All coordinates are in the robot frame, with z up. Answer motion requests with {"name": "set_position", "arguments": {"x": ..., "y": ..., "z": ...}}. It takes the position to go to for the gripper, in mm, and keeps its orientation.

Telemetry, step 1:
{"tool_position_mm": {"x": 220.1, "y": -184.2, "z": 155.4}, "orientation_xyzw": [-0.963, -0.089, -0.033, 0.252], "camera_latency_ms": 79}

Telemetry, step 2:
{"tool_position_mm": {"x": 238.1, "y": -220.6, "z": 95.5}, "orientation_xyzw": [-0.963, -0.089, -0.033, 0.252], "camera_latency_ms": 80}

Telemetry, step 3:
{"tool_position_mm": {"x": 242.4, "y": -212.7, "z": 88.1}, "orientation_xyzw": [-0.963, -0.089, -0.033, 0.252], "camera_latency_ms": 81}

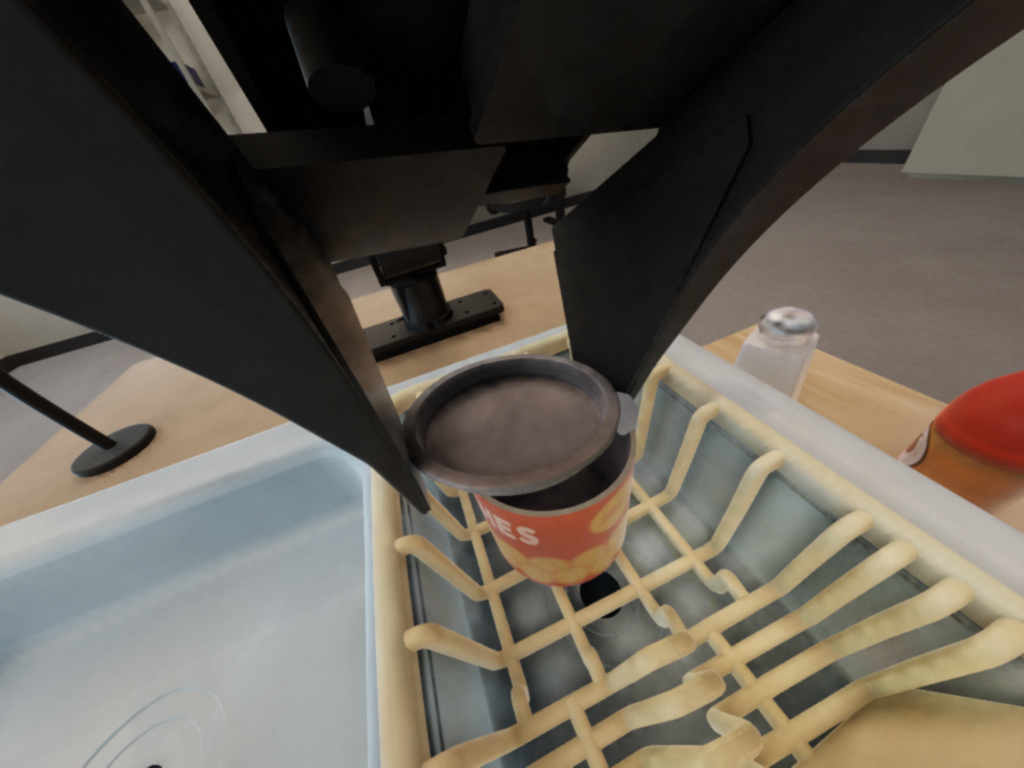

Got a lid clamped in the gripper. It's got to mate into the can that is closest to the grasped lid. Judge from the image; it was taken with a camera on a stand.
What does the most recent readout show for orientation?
[-0.963, -0.089, -0.033, 0.252]
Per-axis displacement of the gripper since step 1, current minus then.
{"x": 22.3, "y": -28.5, "z": -67.3}
